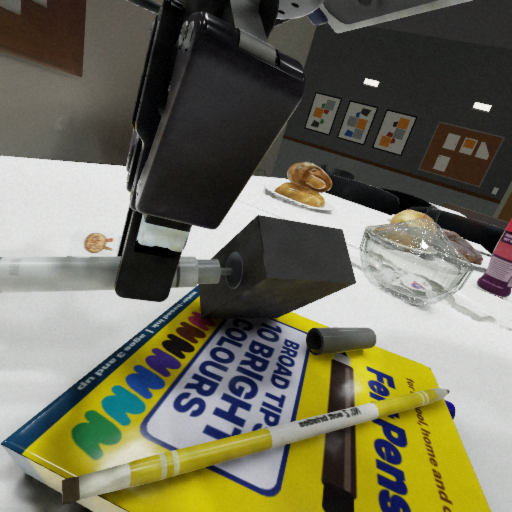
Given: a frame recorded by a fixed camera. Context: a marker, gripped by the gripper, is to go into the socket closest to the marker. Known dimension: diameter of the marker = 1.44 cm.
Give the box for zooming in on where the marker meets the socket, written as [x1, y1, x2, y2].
[170, 230, 270, 330]
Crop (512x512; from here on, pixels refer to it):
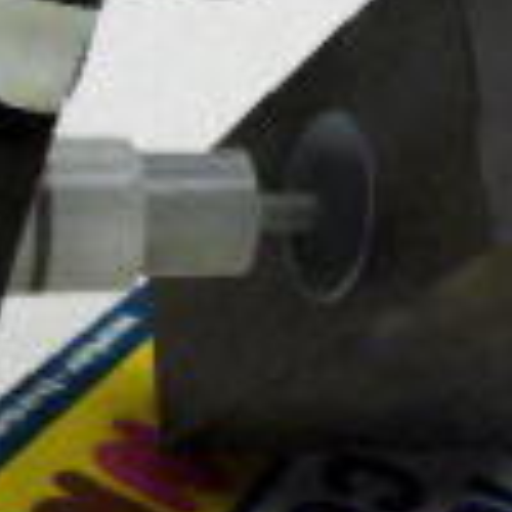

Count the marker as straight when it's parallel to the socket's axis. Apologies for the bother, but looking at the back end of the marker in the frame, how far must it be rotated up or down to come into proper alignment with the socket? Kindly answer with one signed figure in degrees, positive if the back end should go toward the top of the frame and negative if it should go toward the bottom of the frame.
+4.6°

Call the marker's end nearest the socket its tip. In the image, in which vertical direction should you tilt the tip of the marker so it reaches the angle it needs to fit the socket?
Down

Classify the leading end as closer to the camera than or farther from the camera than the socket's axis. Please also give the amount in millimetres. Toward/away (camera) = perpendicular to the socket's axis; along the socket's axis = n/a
Closer, 0.2 mm

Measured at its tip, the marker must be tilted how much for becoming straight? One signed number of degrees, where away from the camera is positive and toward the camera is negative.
+8.6°

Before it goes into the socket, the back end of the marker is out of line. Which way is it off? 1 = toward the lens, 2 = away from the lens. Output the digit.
2

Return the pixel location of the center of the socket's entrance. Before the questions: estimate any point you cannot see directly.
(326, 206)

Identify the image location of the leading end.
(320, 211)

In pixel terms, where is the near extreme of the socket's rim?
(369, 208)

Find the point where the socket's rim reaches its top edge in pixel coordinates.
(332, 117)

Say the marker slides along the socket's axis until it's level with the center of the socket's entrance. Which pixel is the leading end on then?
(326, 211)

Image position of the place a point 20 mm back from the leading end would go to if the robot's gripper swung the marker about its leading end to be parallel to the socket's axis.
(123, 197)
